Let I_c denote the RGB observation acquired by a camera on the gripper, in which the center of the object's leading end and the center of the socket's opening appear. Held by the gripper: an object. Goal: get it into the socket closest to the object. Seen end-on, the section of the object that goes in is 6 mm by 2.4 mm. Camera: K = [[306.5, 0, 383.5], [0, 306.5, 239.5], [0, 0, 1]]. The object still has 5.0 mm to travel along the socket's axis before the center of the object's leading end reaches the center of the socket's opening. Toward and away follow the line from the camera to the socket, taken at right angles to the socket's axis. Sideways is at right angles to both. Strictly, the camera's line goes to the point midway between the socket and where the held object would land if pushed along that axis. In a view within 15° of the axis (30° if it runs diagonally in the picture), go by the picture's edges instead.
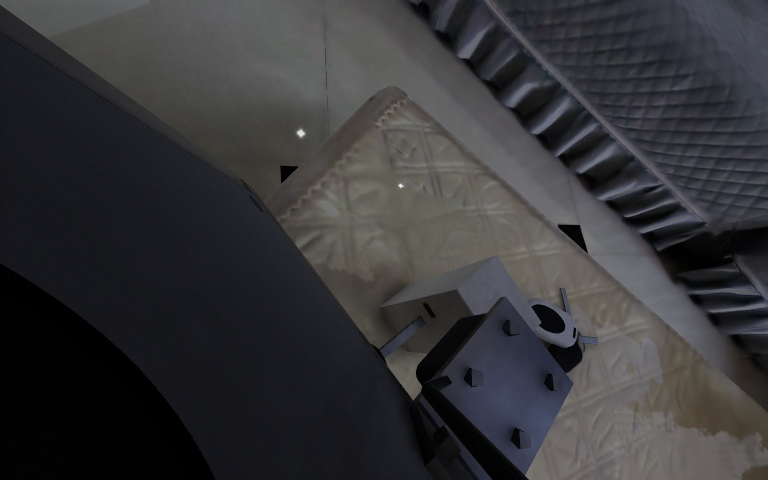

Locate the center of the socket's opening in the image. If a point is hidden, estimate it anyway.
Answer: (429, 310)
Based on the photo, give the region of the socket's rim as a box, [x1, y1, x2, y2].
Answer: [423, 303, 435, 317]
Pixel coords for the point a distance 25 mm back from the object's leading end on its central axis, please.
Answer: (388, 347)
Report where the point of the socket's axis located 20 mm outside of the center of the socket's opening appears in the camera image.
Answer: (403, 331)
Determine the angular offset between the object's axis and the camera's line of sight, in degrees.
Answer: 71°
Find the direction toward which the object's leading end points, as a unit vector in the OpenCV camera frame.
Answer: [0.77, -0.51, 0.38]
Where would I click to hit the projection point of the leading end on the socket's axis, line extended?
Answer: (422, 315)
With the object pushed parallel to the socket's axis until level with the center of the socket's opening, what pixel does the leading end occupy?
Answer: (428, 314)
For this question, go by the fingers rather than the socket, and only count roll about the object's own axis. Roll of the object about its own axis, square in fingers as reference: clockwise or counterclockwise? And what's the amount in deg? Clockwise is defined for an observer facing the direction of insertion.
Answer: Hard to tell from this view: probably between 35° clockwise and 7° counterclockwise. A closer look or another angle would help.
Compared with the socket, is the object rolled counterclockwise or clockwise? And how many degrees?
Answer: Unclear from this view: somewhere between 50° clockwise and 8° clockwise. A closer look or another angle would help.
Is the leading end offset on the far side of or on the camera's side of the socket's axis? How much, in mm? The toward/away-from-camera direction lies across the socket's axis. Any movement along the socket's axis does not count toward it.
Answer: Far side, 3.4 mm
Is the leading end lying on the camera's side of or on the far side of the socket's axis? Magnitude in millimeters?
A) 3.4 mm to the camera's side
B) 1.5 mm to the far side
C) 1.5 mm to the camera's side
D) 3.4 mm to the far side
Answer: D
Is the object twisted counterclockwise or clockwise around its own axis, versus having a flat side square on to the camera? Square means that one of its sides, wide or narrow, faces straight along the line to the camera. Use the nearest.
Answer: Clockwise
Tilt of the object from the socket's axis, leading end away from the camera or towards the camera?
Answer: Towards
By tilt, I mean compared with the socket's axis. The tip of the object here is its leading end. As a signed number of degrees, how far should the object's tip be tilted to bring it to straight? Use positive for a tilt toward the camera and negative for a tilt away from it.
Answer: -5°
